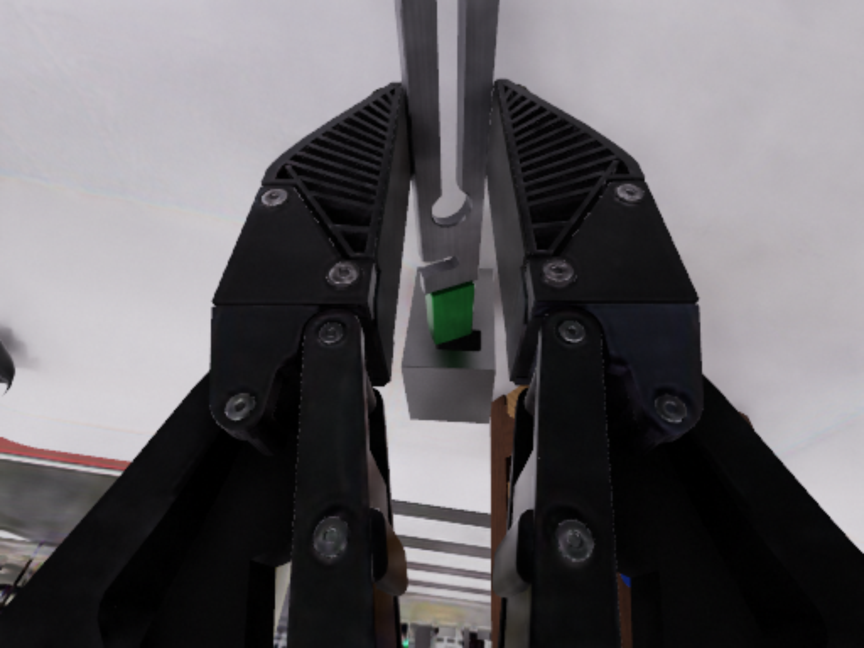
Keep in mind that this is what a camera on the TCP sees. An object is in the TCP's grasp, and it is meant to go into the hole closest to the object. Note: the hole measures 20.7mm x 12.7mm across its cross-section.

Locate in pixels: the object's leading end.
[450, 331]
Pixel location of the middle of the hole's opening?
[458, 339]
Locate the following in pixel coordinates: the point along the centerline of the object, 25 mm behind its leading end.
[449, 297]
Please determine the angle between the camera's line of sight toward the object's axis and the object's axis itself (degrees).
34
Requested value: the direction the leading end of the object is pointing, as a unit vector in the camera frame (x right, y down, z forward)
[0.04, 0.57, 0.82]
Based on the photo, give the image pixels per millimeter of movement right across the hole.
2.2
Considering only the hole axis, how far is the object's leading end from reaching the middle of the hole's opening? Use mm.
4 mm
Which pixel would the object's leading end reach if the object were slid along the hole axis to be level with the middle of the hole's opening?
[450, 336]
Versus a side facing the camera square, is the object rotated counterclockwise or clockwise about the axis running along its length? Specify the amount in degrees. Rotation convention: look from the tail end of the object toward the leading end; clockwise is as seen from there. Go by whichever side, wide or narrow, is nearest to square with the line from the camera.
20 deg counterclockwise
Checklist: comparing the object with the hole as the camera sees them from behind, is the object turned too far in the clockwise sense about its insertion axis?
No
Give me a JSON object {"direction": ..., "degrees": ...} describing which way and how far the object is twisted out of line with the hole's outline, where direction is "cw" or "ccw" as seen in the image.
{"direction": "ccw", "degrees": 24}
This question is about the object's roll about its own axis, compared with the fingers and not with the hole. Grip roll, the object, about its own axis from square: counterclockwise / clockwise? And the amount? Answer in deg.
20 deg counterclockwise
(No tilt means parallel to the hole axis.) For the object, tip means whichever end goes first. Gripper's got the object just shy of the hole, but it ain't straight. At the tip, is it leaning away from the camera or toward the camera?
Away
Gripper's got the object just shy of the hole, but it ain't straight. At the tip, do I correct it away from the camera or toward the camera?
Toward
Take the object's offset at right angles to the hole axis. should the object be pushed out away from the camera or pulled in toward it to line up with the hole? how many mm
pulled in toward the camera, 2 mm
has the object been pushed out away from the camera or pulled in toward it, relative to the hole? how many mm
pushed out away from the camera, 2 mm
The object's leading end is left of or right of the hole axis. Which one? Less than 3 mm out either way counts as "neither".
left
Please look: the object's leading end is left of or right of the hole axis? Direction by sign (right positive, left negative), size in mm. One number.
-4
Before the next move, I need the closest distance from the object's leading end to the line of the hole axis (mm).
4
